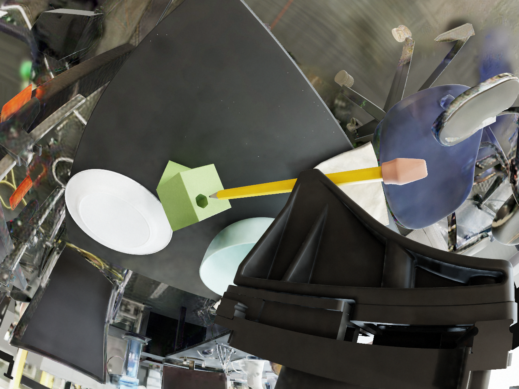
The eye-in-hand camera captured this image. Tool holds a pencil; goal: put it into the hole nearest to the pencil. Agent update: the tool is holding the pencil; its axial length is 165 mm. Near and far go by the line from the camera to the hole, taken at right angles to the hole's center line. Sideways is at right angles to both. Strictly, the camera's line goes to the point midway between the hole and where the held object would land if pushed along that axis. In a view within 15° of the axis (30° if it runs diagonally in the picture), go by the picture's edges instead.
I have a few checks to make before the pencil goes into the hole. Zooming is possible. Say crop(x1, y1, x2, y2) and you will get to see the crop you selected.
crop(150, 130, 250, 230)
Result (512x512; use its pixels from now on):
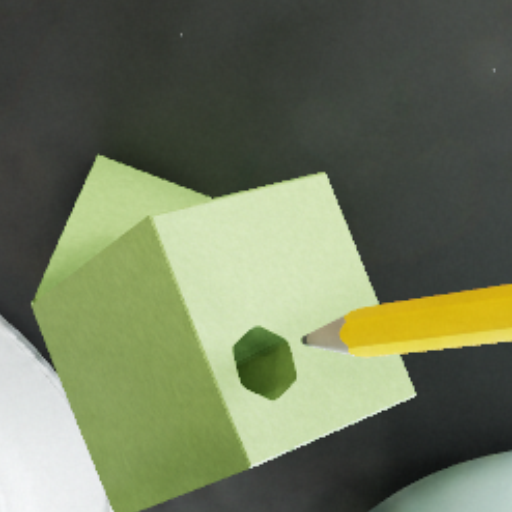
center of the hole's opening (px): (265, 362)
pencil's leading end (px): (303, 340)
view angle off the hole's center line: 37°
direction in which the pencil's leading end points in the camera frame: [-0.75, 0.09, 0.65]
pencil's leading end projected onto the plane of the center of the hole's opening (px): (257, 364)
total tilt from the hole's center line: 11°
